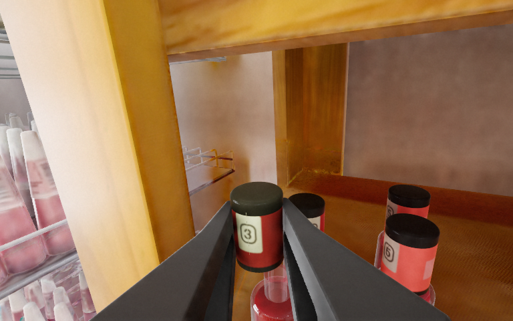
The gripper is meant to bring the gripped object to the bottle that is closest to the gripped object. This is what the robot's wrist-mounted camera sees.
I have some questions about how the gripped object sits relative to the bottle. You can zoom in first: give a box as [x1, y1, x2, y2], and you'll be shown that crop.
[180, 170, 330, 320]
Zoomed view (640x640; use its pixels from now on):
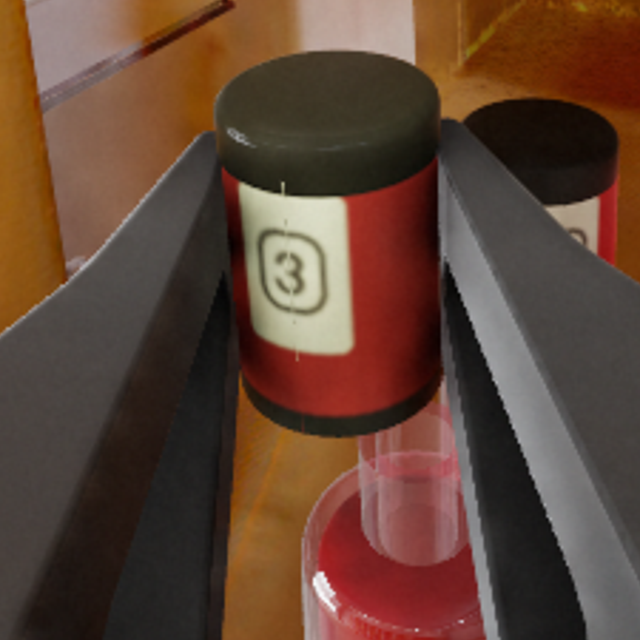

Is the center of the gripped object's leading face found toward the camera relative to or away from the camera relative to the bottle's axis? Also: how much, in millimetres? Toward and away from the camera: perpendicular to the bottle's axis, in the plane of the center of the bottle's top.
4 mm toward

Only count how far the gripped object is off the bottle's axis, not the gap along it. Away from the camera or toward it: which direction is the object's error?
Toward the camera.

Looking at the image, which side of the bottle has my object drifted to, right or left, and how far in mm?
Left, 8 mm

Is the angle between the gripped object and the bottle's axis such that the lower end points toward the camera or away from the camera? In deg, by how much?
0°

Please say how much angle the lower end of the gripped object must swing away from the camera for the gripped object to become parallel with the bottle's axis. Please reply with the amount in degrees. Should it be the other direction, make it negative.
0

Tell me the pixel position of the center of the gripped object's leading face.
[342, 363]

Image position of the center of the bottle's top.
[414, 439]

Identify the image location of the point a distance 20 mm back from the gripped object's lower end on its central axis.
[332, 197]

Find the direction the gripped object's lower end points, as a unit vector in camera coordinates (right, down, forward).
[0.05, 0.95, 0.31]

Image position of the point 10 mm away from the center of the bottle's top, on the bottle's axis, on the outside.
[412, 365]

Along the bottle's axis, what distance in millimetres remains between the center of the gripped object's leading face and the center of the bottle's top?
14 mm

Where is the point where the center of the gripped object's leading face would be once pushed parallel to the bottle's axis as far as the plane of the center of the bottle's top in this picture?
[348, 468]

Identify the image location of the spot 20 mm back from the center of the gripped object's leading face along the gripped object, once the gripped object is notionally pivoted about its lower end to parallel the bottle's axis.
[332, 197]
